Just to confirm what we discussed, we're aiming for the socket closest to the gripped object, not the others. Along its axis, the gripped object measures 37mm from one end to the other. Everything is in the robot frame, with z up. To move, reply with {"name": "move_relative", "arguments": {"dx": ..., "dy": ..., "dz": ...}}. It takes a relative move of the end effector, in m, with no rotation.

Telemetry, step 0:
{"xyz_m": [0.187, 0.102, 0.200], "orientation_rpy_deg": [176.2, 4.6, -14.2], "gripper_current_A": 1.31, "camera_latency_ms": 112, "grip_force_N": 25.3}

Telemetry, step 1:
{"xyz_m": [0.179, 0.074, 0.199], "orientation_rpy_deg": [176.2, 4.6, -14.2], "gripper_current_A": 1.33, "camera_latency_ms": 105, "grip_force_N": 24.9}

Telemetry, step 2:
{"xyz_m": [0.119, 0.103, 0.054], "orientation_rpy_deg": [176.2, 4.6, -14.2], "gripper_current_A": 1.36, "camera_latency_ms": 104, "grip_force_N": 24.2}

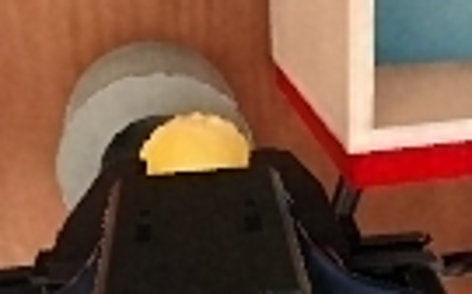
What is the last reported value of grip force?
24.2 N
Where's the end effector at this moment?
[0.119, 0.103, 0.054]
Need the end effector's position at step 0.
[0.187, 0.102, 0.200]
